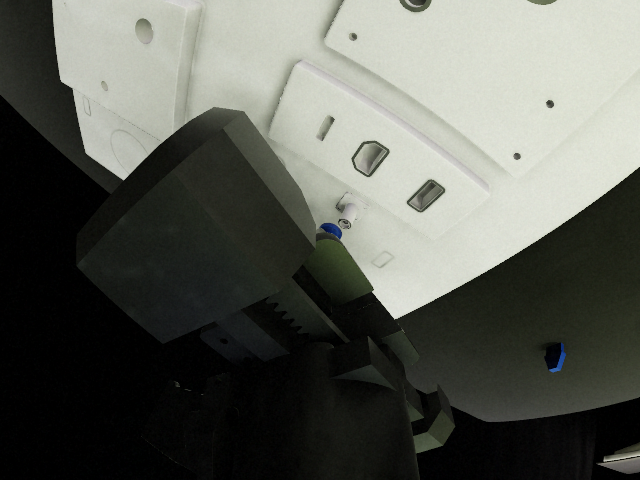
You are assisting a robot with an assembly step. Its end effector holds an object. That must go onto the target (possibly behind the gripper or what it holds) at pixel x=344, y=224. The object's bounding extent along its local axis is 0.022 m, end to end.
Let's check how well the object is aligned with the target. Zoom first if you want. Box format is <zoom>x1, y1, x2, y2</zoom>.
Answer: <zoom>290, 170, 390, 270</zoom>
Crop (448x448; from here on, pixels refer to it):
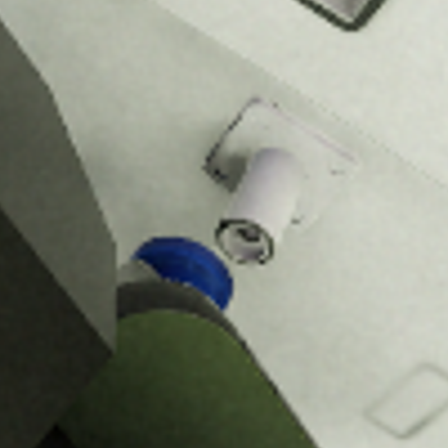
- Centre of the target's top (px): [244, 244]
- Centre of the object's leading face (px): [183, 274]
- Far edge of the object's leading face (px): [168, 307]
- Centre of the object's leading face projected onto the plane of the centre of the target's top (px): [197, 245]
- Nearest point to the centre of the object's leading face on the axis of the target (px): [230, 273]

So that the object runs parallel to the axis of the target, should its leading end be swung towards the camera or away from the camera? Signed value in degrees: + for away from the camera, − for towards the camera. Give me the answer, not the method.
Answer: -4

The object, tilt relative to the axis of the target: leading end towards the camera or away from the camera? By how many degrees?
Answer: Away, 4 degrees

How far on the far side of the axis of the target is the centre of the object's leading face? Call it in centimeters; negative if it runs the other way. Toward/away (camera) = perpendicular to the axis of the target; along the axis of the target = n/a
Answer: +0.44
